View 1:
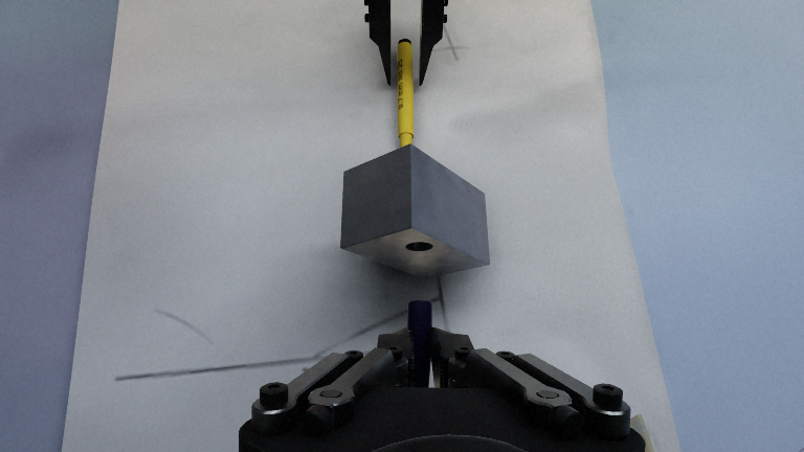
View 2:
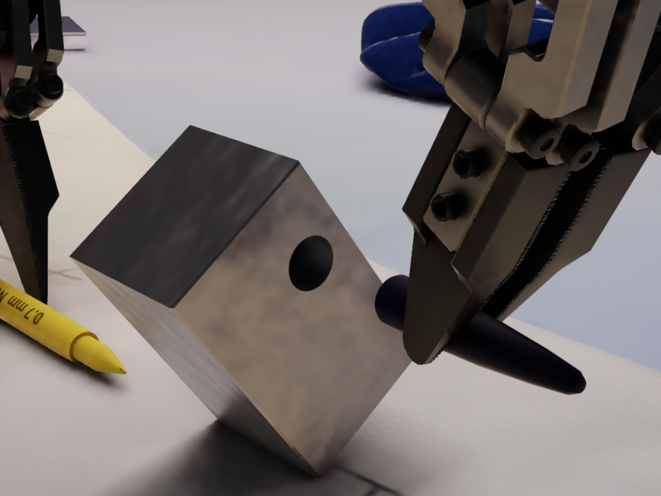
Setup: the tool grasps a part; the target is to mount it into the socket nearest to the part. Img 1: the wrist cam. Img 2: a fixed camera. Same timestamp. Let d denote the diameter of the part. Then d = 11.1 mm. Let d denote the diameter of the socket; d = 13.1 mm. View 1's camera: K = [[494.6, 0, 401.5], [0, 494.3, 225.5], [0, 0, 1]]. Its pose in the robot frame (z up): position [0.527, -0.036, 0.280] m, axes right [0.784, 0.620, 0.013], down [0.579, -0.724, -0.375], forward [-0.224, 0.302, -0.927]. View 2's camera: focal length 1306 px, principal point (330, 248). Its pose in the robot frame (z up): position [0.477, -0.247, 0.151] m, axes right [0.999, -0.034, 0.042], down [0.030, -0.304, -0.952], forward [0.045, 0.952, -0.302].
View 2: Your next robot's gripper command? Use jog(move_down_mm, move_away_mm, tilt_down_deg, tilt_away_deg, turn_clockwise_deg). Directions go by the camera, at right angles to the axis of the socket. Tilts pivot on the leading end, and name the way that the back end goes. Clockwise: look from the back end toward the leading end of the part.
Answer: jog(-0.2, 0.1, -2, 1, 0)
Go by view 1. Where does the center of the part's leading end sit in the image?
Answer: (420, 302)
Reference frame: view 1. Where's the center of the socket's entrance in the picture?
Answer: (419, 246)
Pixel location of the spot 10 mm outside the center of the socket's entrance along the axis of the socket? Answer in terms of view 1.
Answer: (419, 266)
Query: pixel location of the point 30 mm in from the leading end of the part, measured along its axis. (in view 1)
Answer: (419, 371)
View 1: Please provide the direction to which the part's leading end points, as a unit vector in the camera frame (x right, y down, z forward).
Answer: [0.02, -0.93, 0.35]
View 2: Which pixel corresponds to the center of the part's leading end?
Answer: (392, 298)
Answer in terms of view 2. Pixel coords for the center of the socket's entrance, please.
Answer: (311, 263)
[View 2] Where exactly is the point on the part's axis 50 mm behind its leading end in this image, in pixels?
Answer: (573, 382)
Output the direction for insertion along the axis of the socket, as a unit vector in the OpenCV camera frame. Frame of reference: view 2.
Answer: [-0.65, -0.26, 0.72]
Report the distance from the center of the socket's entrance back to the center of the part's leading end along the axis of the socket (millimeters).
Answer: 27 mm
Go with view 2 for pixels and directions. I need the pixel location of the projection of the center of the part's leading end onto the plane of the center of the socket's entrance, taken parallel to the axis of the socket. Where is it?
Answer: (310, 264)
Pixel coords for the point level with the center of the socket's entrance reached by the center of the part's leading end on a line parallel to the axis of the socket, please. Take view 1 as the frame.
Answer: (418, 246)
